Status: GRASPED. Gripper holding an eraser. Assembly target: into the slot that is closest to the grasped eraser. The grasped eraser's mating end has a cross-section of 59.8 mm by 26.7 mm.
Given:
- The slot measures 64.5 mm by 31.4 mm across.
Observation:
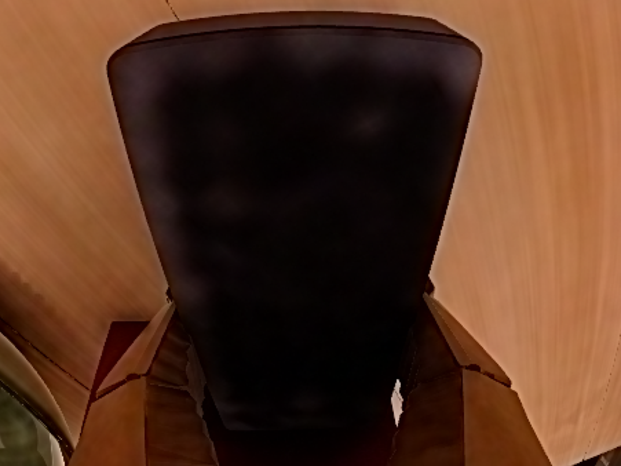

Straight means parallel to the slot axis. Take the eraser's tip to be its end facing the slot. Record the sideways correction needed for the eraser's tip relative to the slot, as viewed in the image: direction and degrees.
Left, 4°

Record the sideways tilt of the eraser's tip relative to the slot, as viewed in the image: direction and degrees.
Right, 4°

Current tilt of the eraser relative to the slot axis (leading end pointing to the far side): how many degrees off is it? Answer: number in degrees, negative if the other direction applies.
1
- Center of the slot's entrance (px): (214, 405)
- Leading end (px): (303, 399)
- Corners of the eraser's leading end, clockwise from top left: (233, 373), (371, 368), (380, 426), (229, 432)
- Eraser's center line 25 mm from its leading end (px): (301, 360)
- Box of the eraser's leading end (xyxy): [229, 368, 380, 432]
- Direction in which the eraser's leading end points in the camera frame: [-0.04, 0.65, 0.76]
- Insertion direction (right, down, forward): [-0.10, 0.67, 0.73]
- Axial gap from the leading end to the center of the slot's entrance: 0.0043 m
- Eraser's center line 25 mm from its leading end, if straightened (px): (305, 358)
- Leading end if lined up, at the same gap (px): (212, 399)
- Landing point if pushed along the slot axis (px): (303, 405)
